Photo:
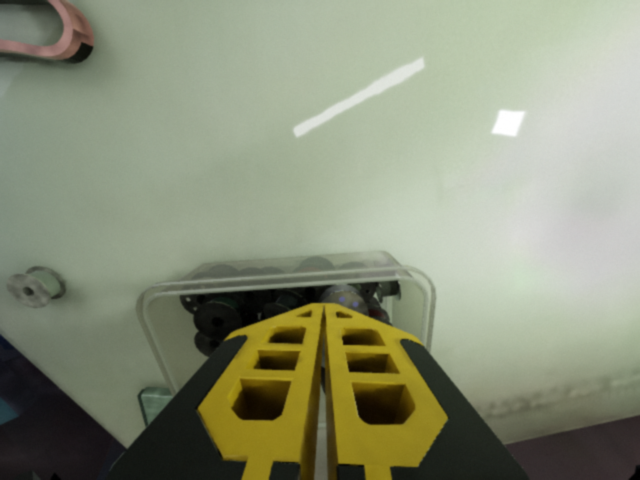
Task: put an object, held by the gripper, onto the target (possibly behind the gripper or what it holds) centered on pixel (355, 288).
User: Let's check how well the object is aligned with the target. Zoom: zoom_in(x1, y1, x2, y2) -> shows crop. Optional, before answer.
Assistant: zoom_in(260, 230, 390, 360)
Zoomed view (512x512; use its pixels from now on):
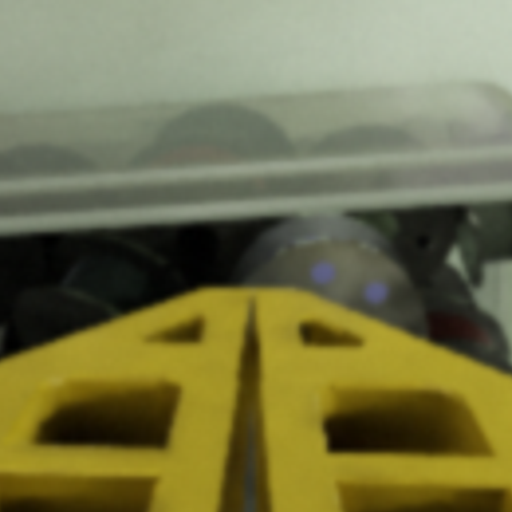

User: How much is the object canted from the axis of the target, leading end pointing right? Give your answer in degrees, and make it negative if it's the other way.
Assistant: -3

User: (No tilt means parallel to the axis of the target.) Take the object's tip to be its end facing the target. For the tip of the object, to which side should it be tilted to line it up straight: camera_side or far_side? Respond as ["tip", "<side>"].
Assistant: ["tip", "camera_side"]

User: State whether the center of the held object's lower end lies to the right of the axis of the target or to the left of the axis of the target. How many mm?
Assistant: 7.9 mm left

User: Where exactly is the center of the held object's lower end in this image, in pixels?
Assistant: (320, 301)

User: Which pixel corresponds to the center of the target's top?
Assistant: (375, 228)

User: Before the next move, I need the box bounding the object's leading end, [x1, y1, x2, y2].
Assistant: [229, 213, 411, 387]

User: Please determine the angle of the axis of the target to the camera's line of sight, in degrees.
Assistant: 33

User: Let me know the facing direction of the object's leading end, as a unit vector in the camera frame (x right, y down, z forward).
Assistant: [0.00, -0.14, 0.99]

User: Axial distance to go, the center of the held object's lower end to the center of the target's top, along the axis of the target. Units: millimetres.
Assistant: 13.6 mm

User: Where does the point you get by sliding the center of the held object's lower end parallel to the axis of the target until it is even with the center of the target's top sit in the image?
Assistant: (312, 235)

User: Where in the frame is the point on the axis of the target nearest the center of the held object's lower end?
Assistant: (390, 294)
